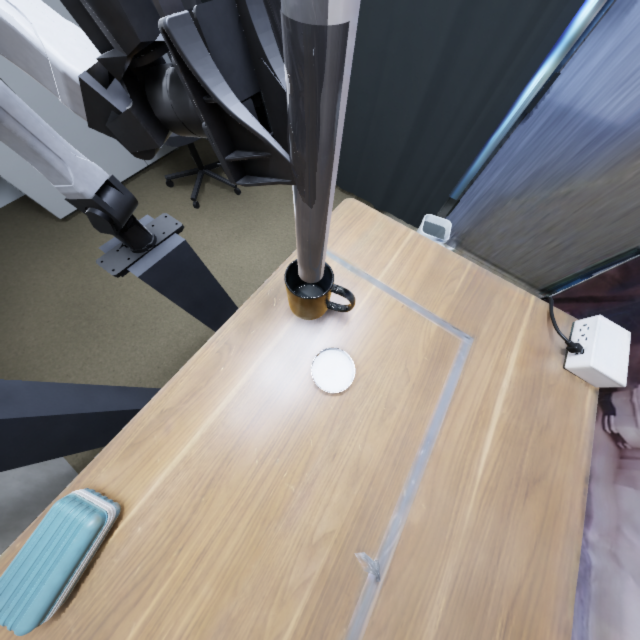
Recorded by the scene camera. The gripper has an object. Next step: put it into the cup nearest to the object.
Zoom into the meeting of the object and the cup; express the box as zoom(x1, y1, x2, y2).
zoom(240, 200, 380, 340)
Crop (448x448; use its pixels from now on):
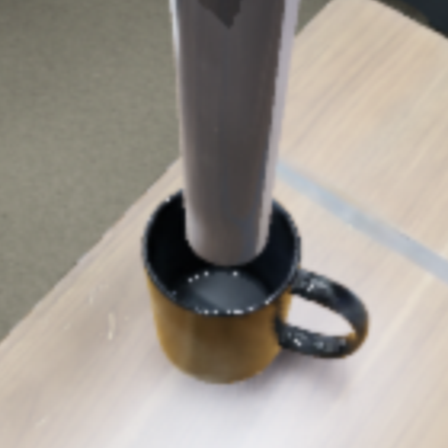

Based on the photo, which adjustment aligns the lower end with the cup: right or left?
Left

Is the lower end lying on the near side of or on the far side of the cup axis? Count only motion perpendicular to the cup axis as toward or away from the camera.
Far side

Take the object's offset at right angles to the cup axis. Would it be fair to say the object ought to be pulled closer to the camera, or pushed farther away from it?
pulled

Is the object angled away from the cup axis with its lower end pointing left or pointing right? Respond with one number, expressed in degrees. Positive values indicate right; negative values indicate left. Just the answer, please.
0
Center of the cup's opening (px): [222, 244]
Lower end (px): [227, 232]
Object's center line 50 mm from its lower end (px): [229, 173]
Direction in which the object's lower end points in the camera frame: [-0.06, 0.36, 0.93]

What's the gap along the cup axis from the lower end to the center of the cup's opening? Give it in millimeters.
Hard to tell at this size: probably 0 to 8 mm. A closer look would help.
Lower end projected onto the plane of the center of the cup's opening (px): [227, 235]
